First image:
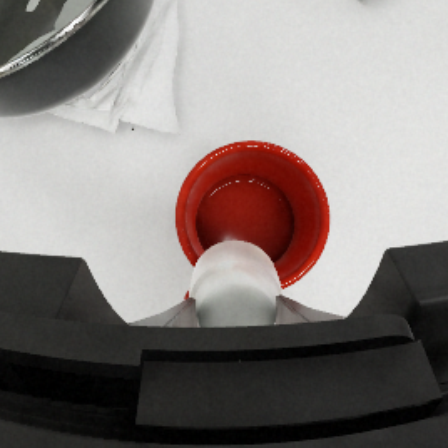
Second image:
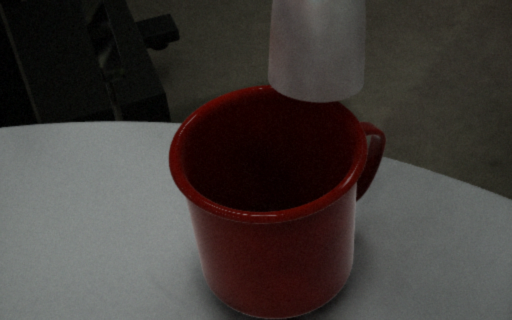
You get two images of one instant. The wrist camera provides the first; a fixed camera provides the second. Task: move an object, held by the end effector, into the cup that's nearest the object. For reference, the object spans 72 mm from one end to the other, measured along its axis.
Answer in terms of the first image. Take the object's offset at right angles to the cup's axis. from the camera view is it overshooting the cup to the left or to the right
to the left

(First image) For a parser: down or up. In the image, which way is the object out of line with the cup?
down

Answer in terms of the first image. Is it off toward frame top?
No

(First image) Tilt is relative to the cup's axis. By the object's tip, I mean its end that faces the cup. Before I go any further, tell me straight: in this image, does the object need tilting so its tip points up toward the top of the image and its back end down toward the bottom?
No
